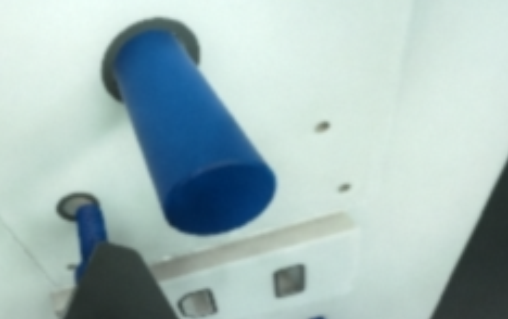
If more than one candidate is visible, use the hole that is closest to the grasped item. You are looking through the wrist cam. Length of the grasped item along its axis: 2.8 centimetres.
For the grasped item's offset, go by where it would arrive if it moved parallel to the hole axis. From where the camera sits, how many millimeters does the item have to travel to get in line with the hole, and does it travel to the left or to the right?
3.0 mm, to the left

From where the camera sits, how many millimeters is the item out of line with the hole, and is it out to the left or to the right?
3.0 mm, to the right

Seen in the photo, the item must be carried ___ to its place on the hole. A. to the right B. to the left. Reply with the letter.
B

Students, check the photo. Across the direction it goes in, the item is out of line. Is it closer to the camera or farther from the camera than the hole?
Farther

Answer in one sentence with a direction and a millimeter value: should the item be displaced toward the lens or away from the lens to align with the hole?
It should be displaced 2.3 mm toward the lens.
